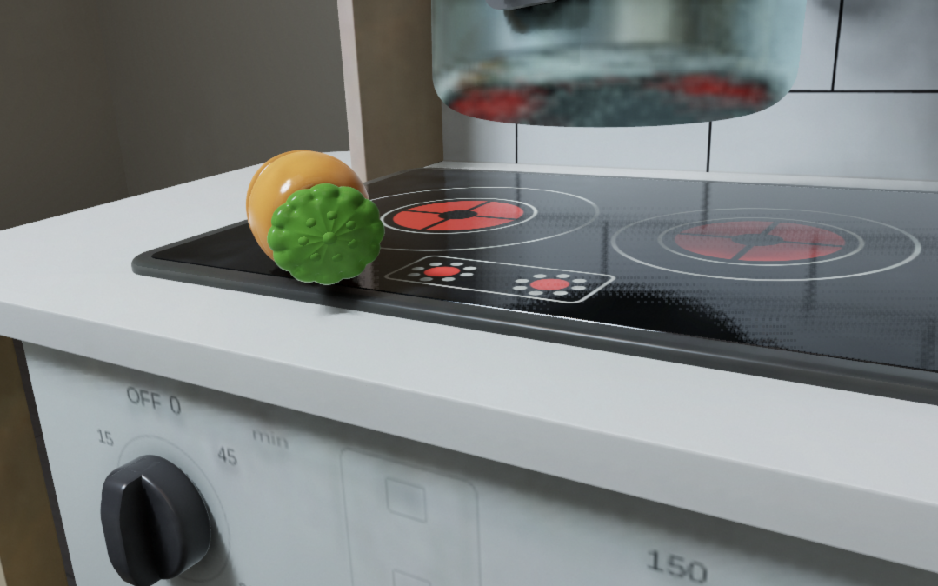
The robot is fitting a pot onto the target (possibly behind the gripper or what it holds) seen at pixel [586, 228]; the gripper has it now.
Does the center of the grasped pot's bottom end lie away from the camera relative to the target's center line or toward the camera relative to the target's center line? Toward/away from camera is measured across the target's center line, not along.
toward
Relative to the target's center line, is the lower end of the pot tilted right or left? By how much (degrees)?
left, 2°
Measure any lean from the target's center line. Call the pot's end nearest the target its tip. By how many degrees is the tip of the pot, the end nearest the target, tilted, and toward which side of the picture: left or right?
2° to the left
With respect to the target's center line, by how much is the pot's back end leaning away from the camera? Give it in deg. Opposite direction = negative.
14
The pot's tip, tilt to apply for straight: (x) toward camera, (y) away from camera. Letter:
y
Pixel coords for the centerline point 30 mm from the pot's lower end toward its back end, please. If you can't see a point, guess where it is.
(610, 12)
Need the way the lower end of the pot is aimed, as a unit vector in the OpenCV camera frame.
[-0.02, 0.99, 0.13]
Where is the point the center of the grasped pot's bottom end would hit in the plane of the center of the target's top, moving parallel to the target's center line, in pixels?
(603, 242)
